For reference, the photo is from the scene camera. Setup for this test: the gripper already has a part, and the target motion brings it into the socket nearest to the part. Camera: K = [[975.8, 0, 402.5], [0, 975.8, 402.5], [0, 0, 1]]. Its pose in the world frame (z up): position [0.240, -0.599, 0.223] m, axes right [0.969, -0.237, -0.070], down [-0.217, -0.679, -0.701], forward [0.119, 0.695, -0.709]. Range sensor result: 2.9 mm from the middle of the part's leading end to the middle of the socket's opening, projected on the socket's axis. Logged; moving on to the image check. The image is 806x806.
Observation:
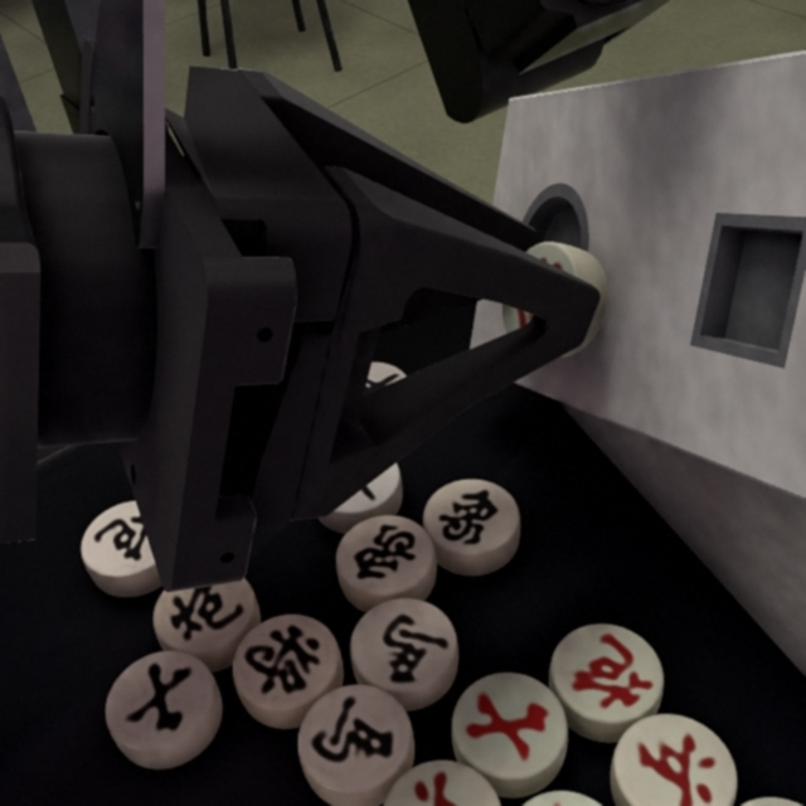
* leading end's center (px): (569, 304)
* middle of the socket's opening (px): (547, 257)
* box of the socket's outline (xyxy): [518, 196, 581, 316]
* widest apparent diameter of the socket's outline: 122 px
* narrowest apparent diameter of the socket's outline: 60 px
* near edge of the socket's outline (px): (579, 260)
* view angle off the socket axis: 60°
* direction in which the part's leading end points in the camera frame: [0.82, 0.12, 0.57]
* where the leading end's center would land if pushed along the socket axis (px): (579, 305)
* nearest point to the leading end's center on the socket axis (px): (538, 255)

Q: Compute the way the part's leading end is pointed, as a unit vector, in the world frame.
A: [0.83, 0.12, -0.54]

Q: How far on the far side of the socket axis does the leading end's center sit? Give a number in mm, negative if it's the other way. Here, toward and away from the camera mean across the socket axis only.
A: -19

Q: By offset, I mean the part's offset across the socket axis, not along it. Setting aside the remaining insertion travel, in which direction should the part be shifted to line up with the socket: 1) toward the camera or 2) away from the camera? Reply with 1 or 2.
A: 2

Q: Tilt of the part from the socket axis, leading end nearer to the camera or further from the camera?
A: further

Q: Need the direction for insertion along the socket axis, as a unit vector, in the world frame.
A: [0.92, 0.00, -0.39]

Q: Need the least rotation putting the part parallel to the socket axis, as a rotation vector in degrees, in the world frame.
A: [-3, -10, -6]

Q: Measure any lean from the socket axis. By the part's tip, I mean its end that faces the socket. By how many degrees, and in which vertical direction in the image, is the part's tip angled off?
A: 5° down
